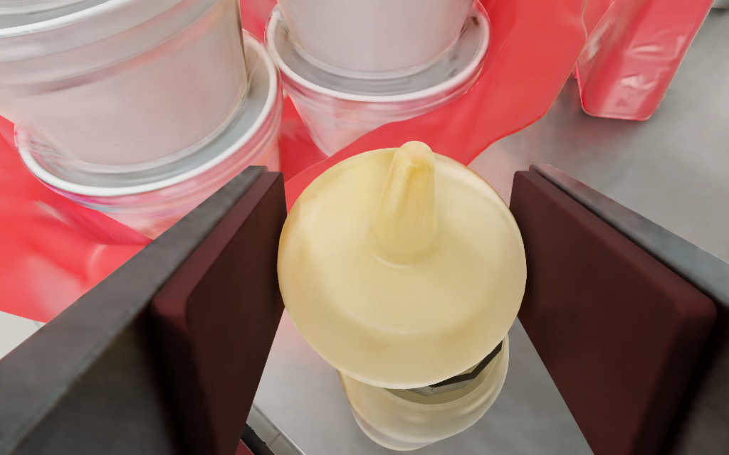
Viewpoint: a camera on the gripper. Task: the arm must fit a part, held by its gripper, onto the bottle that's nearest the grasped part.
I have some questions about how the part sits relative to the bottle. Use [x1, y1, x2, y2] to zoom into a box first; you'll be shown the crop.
[180, 25, 610, 455]
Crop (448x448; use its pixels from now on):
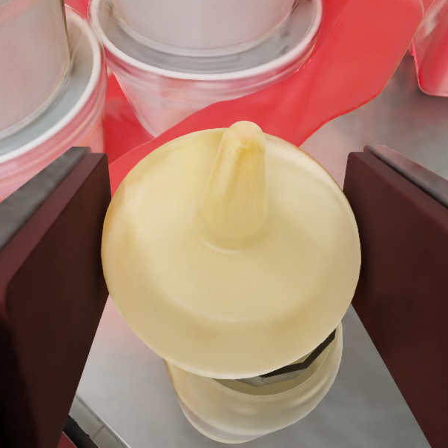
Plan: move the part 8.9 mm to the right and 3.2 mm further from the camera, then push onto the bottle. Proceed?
No. Tilt the part's upper end 6 degrees further from the camera, pivoting on its leading end. Then make that move, and slide it straight on.
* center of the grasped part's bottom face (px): (225, 259)
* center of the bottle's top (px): (261, 295)
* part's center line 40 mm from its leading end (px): (244, 139)
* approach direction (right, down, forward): [0.03, 0.52, 0.86]
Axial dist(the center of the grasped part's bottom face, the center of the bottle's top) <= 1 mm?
no
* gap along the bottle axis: 21.9 mm
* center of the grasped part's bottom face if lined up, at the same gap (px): (274, 256)
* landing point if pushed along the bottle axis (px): (221, 298)
